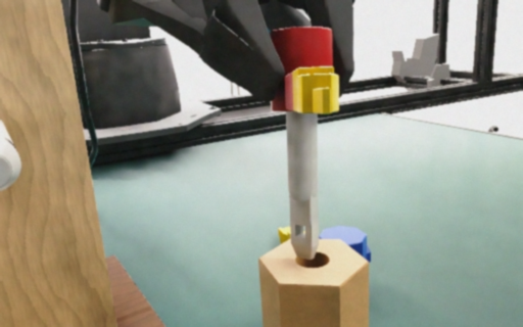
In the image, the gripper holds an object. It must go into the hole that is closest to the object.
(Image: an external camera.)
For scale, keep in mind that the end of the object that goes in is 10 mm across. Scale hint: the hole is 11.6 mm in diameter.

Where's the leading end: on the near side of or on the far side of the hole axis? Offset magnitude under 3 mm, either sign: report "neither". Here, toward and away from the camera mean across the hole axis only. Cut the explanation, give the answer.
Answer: neither
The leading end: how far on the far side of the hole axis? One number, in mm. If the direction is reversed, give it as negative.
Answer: -1.2
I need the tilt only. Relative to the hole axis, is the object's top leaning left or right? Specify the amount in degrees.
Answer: 0.6° right
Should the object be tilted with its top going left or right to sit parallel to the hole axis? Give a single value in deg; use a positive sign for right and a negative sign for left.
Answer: -0.6
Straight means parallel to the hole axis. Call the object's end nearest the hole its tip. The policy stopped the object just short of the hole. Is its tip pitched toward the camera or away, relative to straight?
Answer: Its tip is pitched toward the camera.
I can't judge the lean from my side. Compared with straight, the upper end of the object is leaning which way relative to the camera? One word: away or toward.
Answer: away
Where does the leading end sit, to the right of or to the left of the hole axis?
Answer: left
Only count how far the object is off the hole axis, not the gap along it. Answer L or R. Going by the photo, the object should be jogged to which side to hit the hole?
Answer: R
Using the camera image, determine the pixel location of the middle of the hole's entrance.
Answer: (312, 259)
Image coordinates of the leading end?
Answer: (305, 257)
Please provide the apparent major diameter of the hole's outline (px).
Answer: 34
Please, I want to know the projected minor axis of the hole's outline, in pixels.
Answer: 17
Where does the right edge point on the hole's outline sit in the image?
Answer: (329, 259)
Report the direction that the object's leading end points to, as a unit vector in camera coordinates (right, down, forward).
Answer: [0.04, 0.99, 0.14]
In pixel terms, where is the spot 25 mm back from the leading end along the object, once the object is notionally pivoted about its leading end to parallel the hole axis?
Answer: (302, 187)
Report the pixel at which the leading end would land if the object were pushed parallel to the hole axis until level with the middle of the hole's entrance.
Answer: (305, 261)
